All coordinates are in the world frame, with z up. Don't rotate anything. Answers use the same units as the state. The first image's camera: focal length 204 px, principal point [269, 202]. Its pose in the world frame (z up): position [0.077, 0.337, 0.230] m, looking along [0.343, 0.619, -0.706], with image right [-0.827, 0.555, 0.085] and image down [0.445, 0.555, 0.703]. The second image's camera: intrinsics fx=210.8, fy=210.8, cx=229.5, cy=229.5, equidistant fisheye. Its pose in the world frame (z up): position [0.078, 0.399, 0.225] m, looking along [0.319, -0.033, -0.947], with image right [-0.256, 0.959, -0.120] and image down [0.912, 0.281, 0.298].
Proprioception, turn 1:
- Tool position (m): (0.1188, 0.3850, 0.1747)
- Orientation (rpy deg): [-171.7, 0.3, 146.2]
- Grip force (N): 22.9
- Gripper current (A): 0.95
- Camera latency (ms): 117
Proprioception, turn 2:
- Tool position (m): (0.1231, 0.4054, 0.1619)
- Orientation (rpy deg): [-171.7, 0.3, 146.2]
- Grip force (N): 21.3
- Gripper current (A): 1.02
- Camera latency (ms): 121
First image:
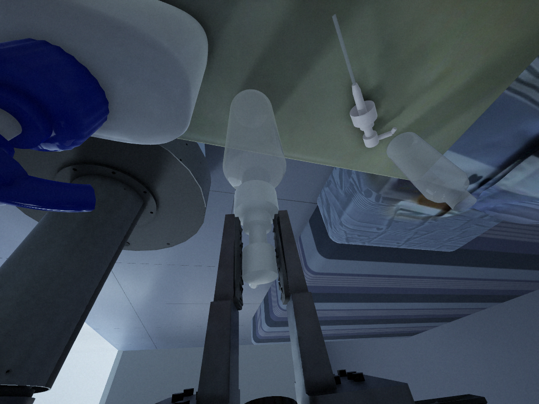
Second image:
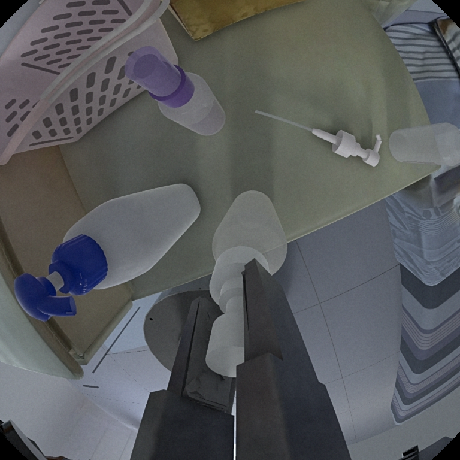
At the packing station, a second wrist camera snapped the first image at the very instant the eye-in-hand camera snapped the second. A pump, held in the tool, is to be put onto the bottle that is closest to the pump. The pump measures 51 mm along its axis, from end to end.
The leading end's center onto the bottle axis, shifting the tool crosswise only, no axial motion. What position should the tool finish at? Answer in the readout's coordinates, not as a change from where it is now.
(0.1244, 0.4084, 0.1619)
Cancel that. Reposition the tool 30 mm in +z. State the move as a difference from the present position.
(0.0000, 0.0000, 0.0300)
